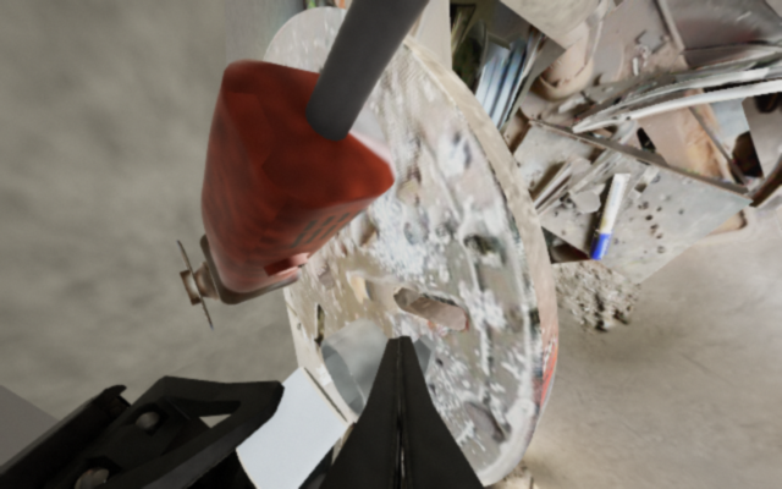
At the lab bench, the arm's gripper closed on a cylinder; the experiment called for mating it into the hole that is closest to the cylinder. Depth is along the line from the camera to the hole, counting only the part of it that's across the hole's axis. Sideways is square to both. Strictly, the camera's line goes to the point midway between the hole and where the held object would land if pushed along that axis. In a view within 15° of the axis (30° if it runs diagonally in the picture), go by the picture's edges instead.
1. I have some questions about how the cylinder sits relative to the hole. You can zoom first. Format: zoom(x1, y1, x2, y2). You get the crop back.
zoom(190, 289, 390, 489)
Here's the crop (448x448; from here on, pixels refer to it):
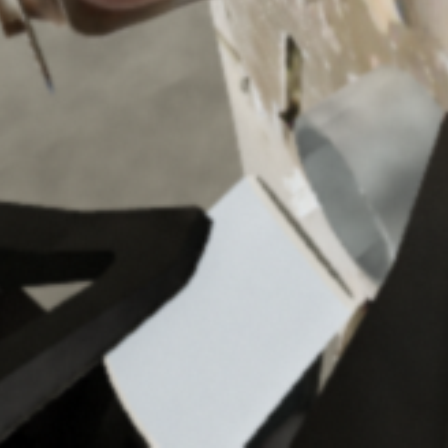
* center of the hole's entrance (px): [339, 200]
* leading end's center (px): [304, 234]
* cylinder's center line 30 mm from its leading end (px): [170, 377]
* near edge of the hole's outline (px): [357, 186]
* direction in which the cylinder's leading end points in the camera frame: [0.67, -0.55, 0.50]
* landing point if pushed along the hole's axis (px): [337, 208]
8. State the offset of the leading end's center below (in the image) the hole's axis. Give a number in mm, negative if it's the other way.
+1.0
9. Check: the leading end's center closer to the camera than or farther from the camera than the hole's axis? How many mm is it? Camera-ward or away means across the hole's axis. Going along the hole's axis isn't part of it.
Unclear from this view: probably between 2.0 mm farther and 12.0 mm farther. A closer look or another angle would help.
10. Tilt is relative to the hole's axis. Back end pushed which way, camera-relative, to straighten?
Toward the camera.
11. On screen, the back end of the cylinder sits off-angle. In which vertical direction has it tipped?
Down
